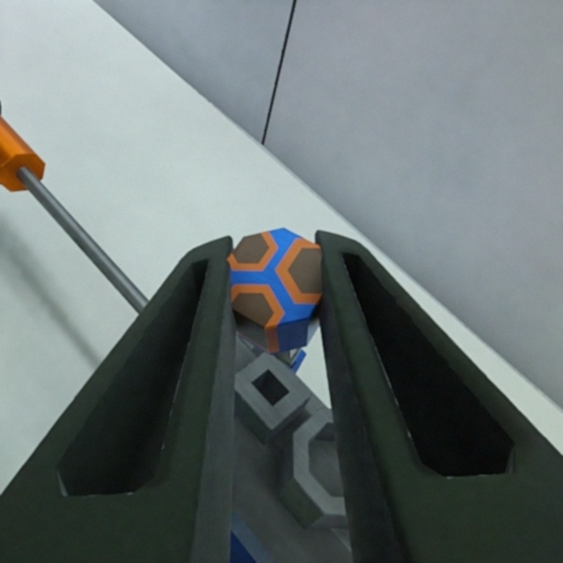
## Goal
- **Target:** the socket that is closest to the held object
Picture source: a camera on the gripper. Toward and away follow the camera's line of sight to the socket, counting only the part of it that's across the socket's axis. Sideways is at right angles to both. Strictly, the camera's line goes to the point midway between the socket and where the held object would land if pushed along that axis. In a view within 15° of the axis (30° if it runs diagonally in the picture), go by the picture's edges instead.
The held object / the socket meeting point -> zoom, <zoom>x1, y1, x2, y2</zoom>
<zoom>180, 260, 390, 470</zoom>
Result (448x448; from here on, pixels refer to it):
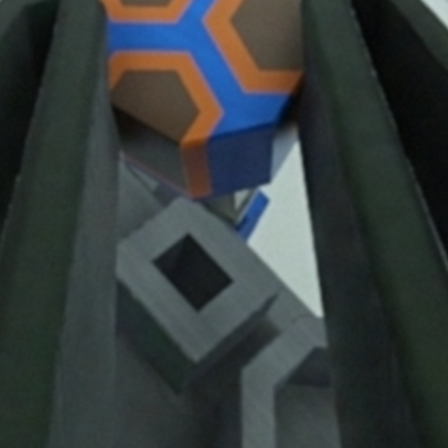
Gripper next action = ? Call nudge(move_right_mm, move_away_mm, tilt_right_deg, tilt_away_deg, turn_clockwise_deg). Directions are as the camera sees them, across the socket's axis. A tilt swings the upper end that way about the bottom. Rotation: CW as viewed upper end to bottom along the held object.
nudge(1.5, 0.9, 7, 19, 15)
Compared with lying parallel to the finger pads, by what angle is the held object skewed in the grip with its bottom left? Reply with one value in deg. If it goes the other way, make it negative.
-2
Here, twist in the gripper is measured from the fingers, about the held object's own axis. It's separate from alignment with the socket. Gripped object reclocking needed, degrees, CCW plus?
+35°
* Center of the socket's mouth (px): [192, 271]
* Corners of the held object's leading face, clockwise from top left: [201, 146], [264, 182], [235, 229], [172, 191]
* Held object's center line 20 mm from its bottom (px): [212, 129]
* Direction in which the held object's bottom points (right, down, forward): [0.03, 0.39, 0.92]
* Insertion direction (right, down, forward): [-0.22, 0.59, 0.78]
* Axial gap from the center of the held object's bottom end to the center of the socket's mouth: 22.1 mm
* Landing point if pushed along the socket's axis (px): [179, 272]
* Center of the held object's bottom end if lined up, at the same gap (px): [233, 186]
